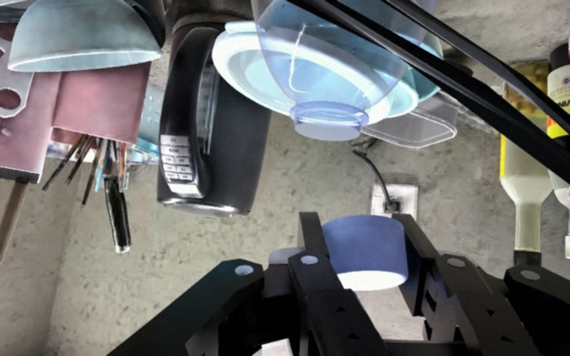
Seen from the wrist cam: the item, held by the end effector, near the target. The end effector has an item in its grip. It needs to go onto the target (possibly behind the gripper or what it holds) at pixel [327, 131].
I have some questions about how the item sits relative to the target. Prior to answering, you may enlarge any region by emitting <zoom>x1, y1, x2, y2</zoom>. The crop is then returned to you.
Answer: <zoom>180, 76, 460, 356</zoom>
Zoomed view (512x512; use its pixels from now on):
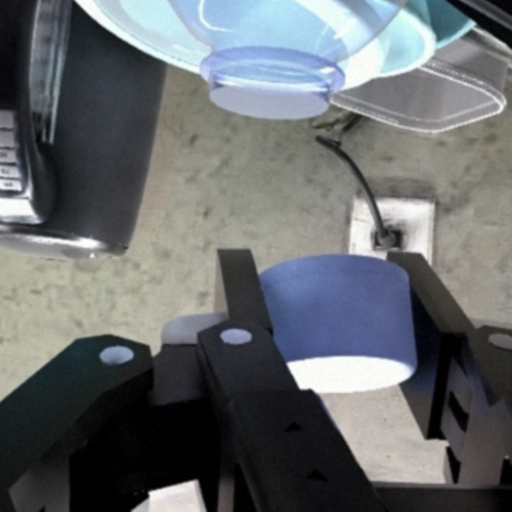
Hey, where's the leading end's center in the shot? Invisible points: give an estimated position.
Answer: (329, 282)
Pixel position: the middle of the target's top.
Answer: (268, 102)
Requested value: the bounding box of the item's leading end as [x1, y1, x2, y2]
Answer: [253, 253, 408, 307]
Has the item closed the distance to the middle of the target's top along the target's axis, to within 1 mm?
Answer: No
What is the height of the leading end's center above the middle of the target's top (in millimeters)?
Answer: 36.3
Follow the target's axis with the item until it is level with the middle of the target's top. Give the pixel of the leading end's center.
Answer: (344, 106)
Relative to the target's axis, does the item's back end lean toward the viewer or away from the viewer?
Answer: Toward
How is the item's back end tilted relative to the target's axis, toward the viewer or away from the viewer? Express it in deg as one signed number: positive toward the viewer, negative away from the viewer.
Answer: 16
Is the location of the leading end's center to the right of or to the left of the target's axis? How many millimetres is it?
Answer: 15.7 mm right
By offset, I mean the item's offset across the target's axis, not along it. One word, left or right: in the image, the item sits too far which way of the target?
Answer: right
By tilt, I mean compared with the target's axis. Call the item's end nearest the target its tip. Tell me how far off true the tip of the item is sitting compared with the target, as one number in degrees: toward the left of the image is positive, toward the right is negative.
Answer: 8°
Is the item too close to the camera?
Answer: Yes.
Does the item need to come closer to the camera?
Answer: No.
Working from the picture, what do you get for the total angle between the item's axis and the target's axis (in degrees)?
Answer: 18
